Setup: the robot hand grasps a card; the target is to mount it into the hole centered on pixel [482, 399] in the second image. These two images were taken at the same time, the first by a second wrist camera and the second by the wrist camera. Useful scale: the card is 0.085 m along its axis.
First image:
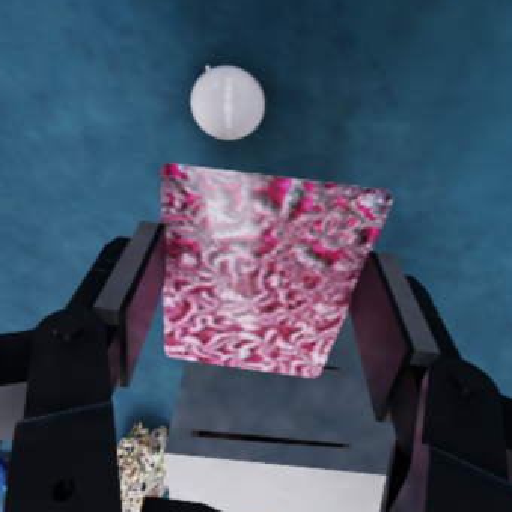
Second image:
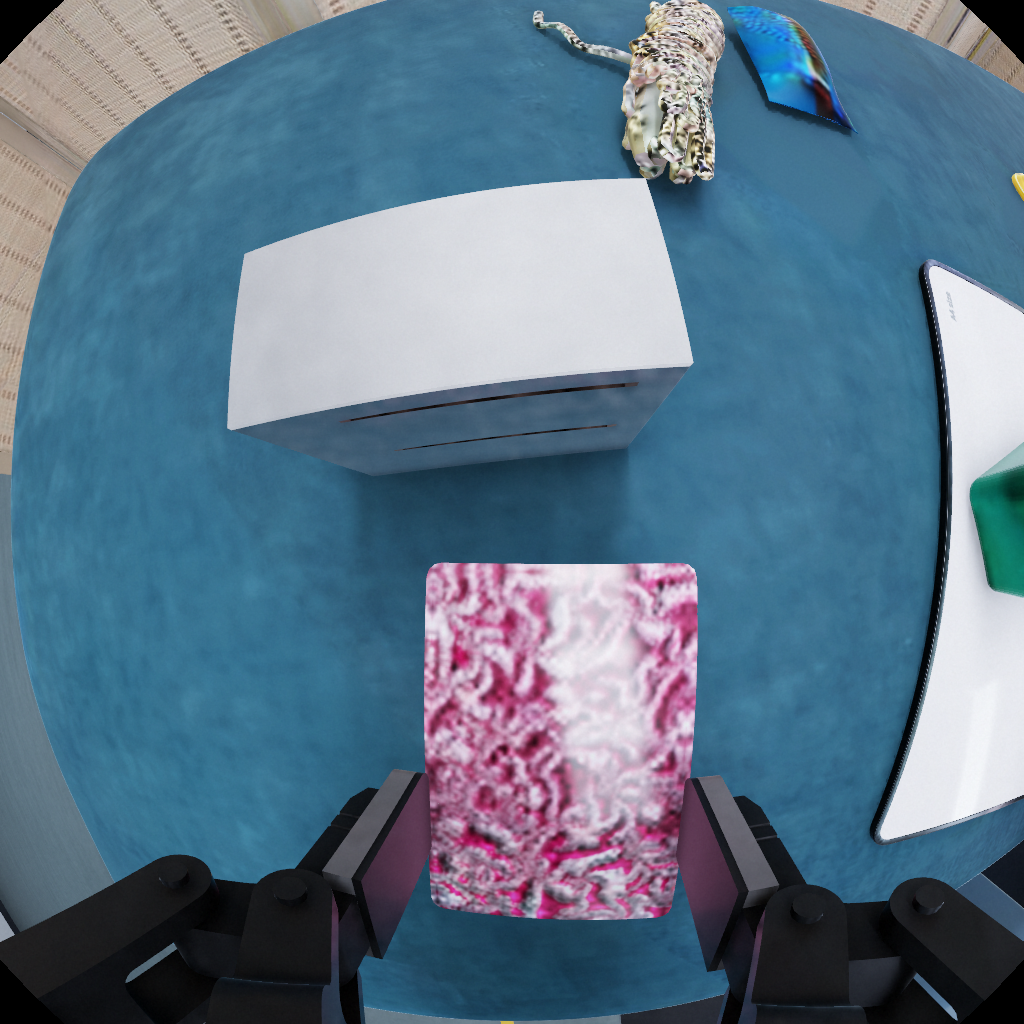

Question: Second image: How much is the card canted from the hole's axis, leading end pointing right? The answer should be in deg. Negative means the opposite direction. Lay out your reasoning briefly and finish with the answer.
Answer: Leading end at (562, 564)
50 mm back along its center line: (556, 796)
If it were straight, that would be at (578, 783)
The difference has a component of 24.1 px left
At about 4.62 px/mm, that's 24.1 / 4.62 = 5.2 mm
Its back end leans asin(5.2 / 50) = 6° that way, so its leading end points right
So: 6
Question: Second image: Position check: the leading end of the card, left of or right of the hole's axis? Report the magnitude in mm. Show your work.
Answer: Leading end at (562, 564), hole at (482, 399)
Gap along the axis ≈ 34.1 mm
Pushed straight in, it lands at (545, 401)
Its miss has a component of 62.9 px right
Scale that way ≈ 4.89 px/mm
Offset = 62.9 / 4.89 = 12.9 mm
So: 12.9 mm right
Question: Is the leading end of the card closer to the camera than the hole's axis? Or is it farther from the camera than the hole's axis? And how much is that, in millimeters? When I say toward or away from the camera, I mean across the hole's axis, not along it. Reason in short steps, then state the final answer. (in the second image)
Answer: The second image: leading end at (562, 564), hole at (482, 399)
The first image: leading end at (241, 367), hole at (270, 439)
Let g be the gap along the axis, d the offset away from the second image's camera, and s the offset to the right in the second image
s ≈ 12.9 mm
In the second image it looks 33.8 mm out along the axis: 0.96 g + 0.3 d - 0.02 s = 33.8
In the first image it looks 21.5 mm out along the axis: 0.5 g + 0.87 d - 0.01 s = 21.5
Solving: g = 33.8 mm, d = 5.5 mm
So: 5.5 mm farther
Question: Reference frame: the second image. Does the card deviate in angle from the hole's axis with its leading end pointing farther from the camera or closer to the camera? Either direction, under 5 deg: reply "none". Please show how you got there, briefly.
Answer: If it were straight, the card would be seen about 94° from end-on
It's seen about 86° from end-on
Its back end leans 94 - 86 = 8° closer to the camera, so its leading end points farther from the camera
So: Farther
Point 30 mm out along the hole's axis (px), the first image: (274, 392)
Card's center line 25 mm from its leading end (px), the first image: (249, 327)
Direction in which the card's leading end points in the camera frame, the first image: [-0.10, 0.77, 0.63]
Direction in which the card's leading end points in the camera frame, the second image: [0.02, -0.98, 0.17]
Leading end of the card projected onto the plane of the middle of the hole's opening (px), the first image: (239, 422)
